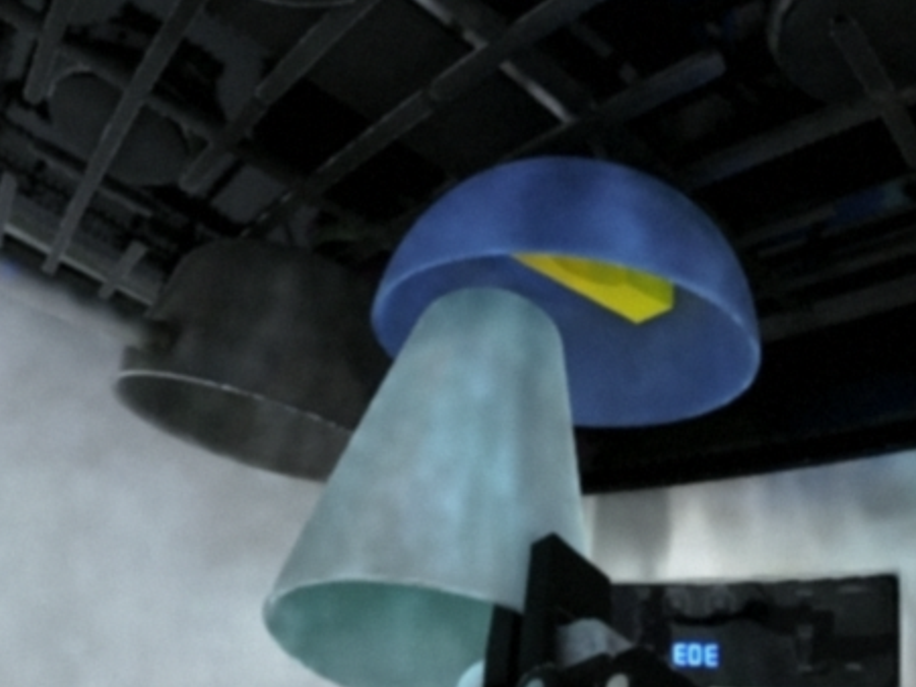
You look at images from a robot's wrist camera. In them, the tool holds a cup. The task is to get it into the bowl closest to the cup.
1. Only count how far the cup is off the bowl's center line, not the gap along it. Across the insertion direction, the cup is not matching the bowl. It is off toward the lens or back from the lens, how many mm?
Toward the lens, 35 mm.
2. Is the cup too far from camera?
No
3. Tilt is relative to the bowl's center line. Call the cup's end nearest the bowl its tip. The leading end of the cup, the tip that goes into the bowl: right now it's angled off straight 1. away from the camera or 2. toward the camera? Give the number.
1
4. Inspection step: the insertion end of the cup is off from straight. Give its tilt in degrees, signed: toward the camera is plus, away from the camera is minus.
-24°
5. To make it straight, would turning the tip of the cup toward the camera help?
Yes
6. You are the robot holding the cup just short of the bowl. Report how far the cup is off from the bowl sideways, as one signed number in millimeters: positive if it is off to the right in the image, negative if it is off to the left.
-30 mm
